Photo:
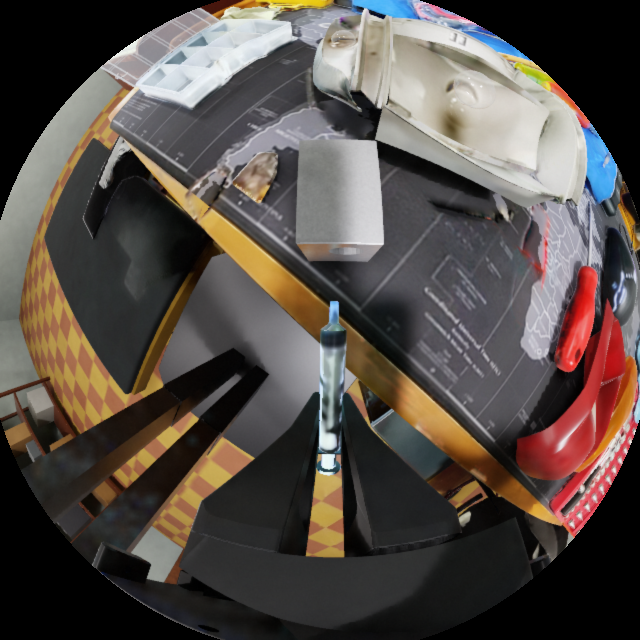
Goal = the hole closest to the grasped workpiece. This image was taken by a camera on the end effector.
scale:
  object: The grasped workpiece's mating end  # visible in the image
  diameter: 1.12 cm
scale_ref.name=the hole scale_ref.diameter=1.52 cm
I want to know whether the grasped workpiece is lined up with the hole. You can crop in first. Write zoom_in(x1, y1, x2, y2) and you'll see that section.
zoom_in(230, 220, 420, 410)
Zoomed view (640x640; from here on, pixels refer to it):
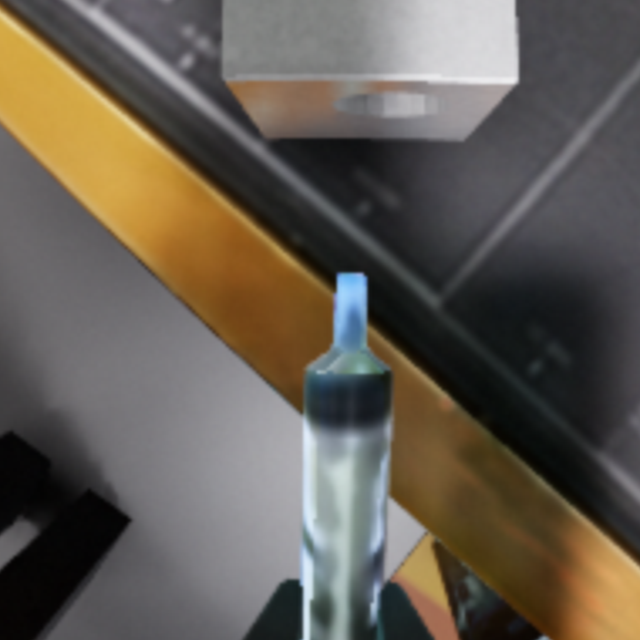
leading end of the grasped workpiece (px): [351, 273]
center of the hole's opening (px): [392, 105]
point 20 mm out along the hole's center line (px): [392, 262]
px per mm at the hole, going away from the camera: 1.6
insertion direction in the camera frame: [0.01, -1.00, -0.10]
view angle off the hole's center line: 78°
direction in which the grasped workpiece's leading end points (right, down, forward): [0.02, -0.99, -0.10]
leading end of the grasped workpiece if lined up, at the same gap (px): [392, 273]
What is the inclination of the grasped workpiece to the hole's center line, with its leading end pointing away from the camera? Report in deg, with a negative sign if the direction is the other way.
0
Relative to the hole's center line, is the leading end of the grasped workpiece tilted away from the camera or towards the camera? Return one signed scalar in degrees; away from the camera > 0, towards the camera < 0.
0
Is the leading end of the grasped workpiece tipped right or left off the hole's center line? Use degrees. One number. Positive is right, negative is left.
1
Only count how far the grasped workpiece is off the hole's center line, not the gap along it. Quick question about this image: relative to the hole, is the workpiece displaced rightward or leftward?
It's displaced leftward.
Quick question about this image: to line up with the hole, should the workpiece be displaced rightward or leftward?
It should be displaced rightward.
